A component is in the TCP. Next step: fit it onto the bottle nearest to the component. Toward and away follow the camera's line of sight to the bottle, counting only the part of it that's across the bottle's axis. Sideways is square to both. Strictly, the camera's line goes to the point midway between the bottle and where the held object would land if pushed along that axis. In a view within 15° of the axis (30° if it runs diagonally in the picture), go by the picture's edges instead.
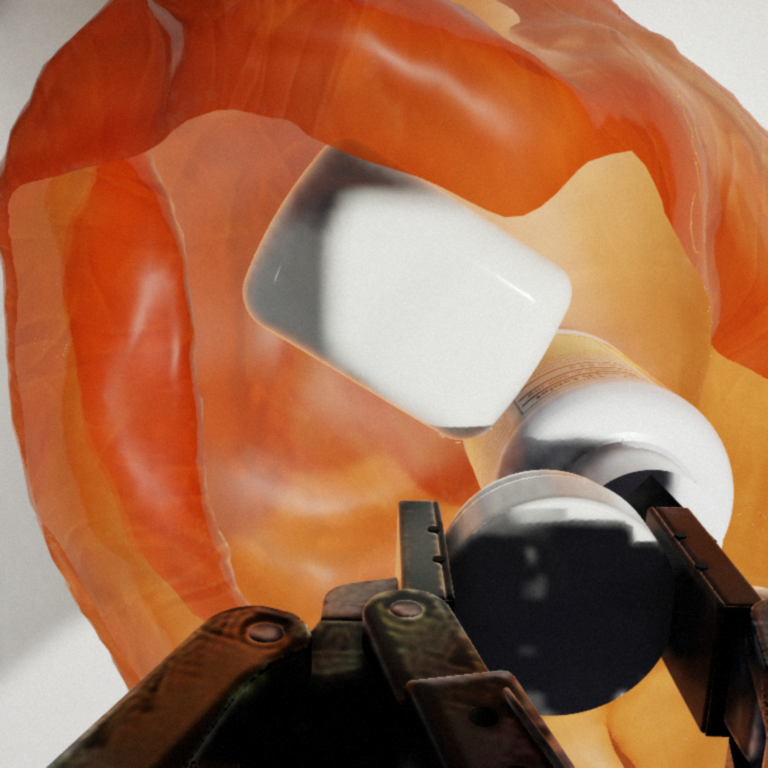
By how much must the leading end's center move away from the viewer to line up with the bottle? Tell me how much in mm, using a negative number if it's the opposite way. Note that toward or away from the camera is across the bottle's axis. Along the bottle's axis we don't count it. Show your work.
Leading end at (539,565), bottle at (646,542)
Gap along the axis ≈ 23.3 mm
Pushed straight on, it lands at (517,515)
Its miss has a component of 88.4 px toward the viewer
Scale that way ≈ 4.49 px/mm
Offset = 88.4 / 4.49 = 19.7 mm
=> 19.7
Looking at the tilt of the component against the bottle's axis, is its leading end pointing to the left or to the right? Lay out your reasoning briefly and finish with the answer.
Leading end at (539,565)
10 mm back along its center line: (549,591)
If it were straight, that would be at (551,590)
The difference has a component of 1.7 px to the left
At about 5.93 px/mm, that's 1.7 / 5.93 = 0.3 mm
Its back end leans asin(0.3 / 10) = 2° that way, so its leading end points to the right
=> Right
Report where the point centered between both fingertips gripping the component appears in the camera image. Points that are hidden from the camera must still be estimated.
(537,553)
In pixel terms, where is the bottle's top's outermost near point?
(609,480)
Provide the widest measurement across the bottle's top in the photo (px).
156 px
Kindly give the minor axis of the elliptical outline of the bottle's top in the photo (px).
139 px
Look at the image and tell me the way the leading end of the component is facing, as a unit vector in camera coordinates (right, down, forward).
[-0.01, -0.26, 0.97]
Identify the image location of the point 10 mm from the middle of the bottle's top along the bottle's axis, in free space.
(662,563)
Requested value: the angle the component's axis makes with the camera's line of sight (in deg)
28 degrees
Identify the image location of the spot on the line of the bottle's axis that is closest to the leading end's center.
(685,595)
